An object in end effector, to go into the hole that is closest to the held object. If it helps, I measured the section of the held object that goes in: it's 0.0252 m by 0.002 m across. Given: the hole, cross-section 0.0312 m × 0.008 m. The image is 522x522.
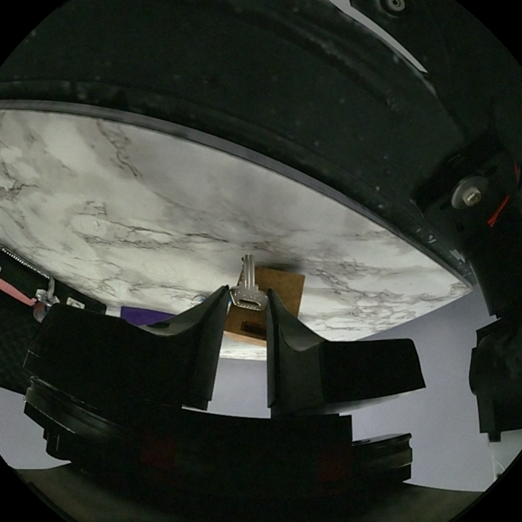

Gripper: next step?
Tilt the object's rear end 9.8 degrees to the left and 11.2 degrees toward the viewer, pivoting on its leading end. Twist it 2.3 degrees clockwise, as seen from its rear end. Shift the object 3.7 mm to the right and 16.9 mm toward the viewer. Then guide it straight in.
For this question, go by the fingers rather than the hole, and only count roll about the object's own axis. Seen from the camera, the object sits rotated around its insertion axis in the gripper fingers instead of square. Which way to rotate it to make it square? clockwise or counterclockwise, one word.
counterclockwise
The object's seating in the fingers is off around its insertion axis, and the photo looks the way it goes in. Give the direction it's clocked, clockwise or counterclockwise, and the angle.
clockwise, 9.4°
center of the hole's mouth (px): (262, 330)
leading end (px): (249, 307)
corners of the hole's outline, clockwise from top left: (242, 320), (285, 329), (282, 340), (239, 330)
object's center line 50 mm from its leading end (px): (248, 255)
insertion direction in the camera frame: [0.08, 0.52, 0.85]
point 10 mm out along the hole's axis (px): (261, 326)
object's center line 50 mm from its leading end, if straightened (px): (236, 273)
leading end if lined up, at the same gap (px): (261, 327)
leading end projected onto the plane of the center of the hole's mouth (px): (250, 310)
